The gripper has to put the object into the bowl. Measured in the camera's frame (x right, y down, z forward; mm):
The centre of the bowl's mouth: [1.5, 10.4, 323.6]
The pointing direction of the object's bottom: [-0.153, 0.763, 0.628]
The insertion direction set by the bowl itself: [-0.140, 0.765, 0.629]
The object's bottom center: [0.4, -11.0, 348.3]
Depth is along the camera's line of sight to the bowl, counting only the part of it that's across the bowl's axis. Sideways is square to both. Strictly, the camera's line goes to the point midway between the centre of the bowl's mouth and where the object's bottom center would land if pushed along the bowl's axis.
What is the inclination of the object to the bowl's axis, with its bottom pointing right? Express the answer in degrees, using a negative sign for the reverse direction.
-1
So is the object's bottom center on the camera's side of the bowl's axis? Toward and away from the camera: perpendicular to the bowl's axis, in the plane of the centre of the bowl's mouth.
no
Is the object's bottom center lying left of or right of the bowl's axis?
left
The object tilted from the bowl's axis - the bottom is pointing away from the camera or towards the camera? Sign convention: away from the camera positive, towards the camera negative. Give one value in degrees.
0
